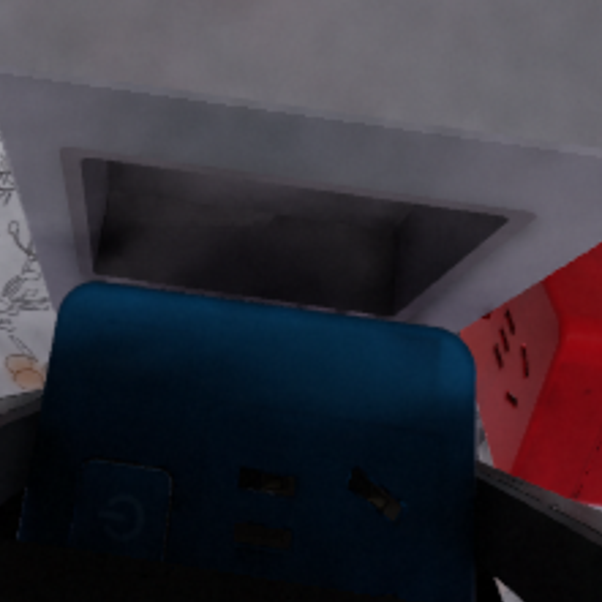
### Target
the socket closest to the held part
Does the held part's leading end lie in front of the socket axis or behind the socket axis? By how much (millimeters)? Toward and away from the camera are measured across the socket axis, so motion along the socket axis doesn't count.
behind, 1.3 mm
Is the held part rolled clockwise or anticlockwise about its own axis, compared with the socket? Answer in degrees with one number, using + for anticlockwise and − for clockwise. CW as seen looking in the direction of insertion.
3
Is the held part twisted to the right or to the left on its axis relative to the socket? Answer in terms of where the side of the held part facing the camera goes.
left
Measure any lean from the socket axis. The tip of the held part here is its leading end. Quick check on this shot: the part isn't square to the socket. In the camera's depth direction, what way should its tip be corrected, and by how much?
Away from the camera, 8°
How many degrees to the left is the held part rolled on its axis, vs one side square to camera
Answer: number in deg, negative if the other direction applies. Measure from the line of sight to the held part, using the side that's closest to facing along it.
-3
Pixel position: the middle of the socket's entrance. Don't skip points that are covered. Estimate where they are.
(264, 251)
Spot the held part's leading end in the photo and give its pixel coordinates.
(254, 322)
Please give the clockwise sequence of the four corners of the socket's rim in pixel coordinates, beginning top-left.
(79, 156), (513, 217), (393, 317), (93, 274)
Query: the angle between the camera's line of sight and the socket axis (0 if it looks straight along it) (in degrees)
72°
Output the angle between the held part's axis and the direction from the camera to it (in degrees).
84°
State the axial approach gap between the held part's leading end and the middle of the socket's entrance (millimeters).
12.5 mm
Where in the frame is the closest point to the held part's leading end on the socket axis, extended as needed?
(258, 320)
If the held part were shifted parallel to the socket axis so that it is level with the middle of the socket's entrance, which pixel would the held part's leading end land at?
(260, 252)
